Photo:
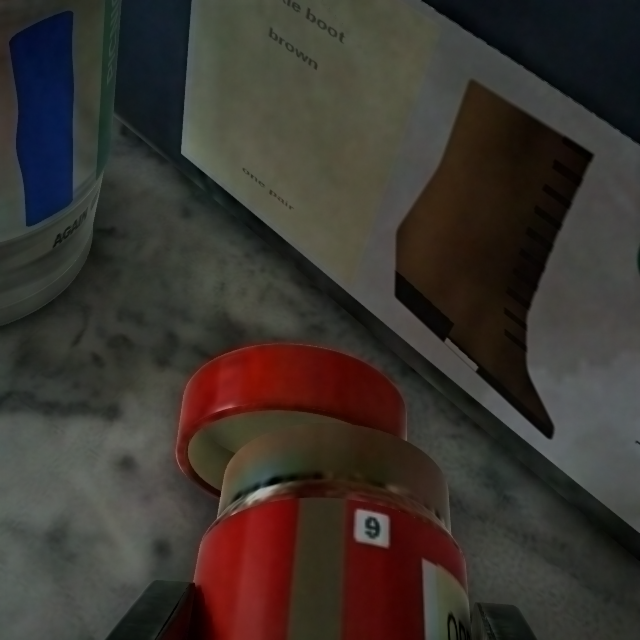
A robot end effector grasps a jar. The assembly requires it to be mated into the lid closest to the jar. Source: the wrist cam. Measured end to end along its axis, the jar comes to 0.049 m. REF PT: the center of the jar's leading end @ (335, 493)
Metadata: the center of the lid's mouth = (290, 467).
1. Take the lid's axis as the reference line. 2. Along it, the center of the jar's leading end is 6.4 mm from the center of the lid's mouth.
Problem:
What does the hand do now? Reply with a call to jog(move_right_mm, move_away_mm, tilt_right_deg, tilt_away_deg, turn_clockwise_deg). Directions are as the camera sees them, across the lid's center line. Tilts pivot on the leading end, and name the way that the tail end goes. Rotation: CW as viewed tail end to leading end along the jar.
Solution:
jog(-8.5, 3.5, 1, 7, 0)
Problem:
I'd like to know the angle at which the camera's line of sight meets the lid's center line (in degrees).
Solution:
62°
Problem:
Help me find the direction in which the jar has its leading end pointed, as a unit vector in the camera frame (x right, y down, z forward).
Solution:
[0.06, -0.69, 0.72]
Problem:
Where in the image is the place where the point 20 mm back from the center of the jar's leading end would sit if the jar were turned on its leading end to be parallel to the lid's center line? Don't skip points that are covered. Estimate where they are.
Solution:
(330, 605)
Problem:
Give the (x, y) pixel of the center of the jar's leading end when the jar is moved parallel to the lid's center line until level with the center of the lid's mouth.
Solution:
(336, 461)
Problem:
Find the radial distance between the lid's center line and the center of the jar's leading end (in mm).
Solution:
9.2 mm
